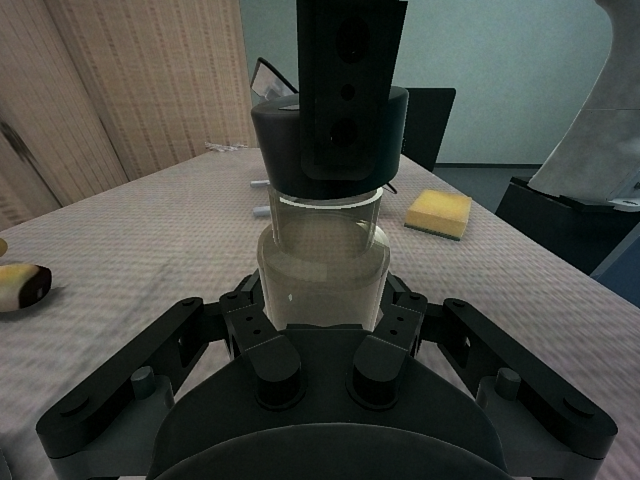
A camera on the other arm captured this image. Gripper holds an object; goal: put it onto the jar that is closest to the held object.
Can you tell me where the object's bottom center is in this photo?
(331, 168)
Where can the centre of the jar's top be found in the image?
(324, 185)
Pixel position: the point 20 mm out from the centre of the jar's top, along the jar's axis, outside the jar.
(326, 141)
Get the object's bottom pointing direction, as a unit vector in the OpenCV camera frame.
[0.10, 0.75, 0.65]
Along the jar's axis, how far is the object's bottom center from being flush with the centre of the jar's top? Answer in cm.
0.83 cm
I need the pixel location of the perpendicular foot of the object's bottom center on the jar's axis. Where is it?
(325, 168)
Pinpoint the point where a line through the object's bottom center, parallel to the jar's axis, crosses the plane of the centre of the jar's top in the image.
(331, 185)
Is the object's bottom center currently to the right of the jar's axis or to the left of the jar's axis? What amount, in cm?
0.30 cm right
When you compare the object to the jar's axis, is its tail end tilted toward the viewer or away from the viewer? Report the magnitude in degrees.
9° toward
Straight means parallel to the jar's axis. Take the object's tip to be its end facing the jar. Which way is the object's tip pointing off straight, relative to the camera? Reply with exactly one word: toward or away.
away
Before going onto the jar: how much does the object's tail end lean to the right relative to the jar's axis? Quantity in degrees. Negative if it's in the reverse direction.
-6
